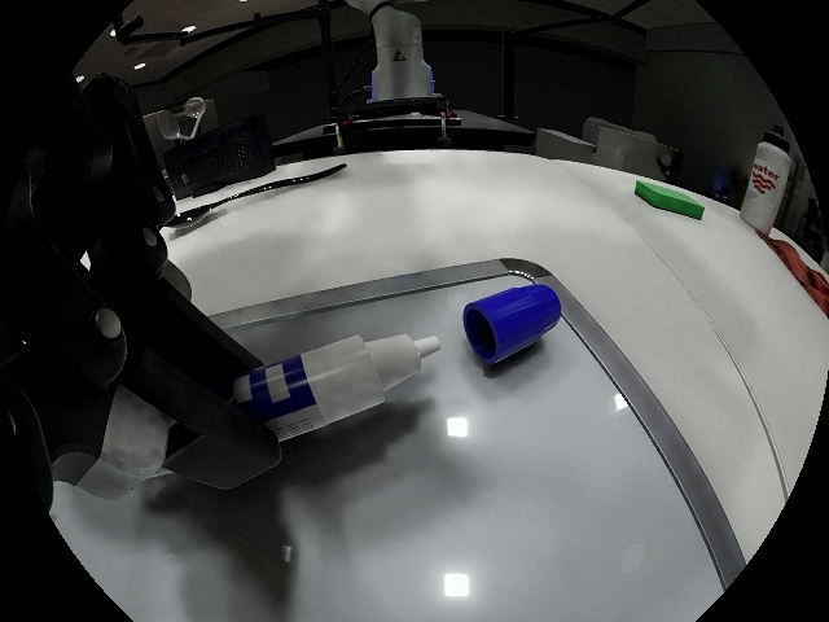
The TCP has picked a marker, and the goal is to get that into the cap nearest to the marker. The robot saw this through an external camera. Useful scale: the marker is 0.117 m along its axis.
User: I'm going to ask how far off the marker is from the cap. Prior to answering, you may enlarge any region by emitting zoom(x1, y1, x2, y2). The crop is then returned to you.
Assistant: zoom(280, 170, 510, 400)
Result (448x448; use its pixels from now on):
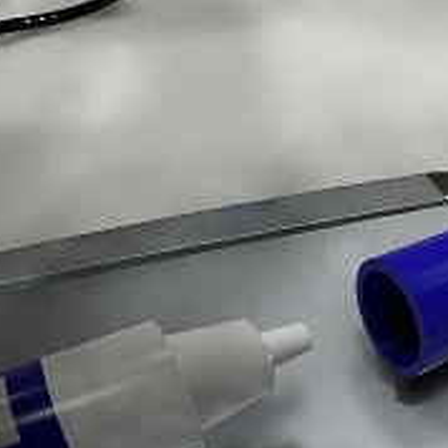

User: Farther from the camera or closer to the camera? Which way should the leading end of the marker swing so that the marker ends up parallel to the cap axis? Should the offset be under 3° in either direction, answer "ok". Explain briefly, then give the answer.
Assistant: If it were straight, the marker would be seen about 72° from end-on
It's seen about 68° from end-on
Its rear end leans 72 - 68 = 4° closer to the camera, so its leading end points farther from the camera
Final answer: closer

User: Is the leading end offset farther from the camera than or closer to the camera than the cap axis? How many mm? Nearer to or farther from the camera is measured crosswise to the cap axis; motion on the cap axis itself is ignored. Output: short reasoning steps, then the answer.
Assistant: Leading end at [304, 336], cap at [389, 319]
Gap along the axis ≈ 13.7 mm
Pushed straight in, it lands at [389, 302]
Its miss has a component of 6.8 px closer to the camera
Scale that way ≈ 3.13 px/mm
Offset = 6.8 / 3.13 = 2.2 mm
Final answer: closer, 2.2 mm

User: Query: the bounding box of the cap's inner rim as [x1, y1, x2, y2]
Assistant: [362, 270, 419, 366]

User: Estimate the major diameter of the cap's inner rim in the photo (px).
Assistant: 103 px

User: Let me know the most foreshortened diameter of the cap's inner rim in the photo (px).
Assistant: 46 px

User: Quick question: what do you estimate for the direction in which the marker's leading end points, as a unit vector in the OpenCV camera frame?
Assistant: [0.89, -0.30, 0.34]

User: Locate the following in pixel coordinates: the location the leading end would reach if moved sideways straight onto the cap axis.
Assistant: [305, 353]

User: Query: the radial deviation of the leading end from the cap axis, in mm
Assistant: 3.1 mm
